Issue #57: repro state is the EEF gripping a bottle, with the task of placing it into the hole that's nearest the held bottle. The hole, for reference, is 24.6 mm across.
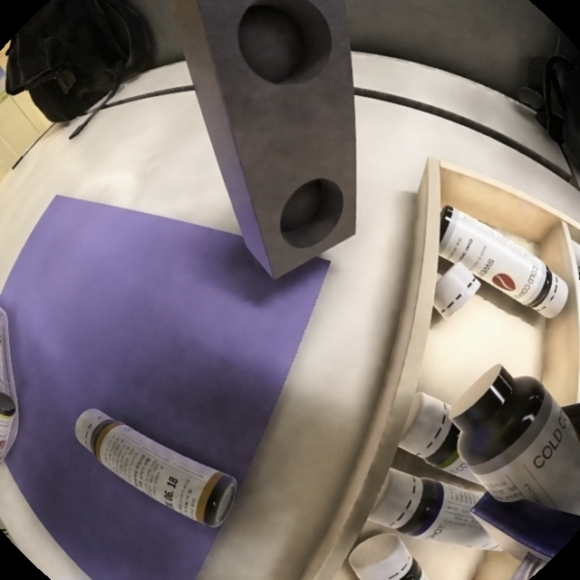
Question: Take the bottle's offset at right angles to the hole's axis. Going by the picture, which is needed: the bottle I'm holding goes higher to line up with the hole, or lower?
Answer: higher

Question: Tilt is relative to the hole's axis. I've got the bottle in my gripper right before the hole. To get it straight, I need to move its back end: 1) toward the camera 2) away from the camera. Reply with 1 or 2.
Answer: 1
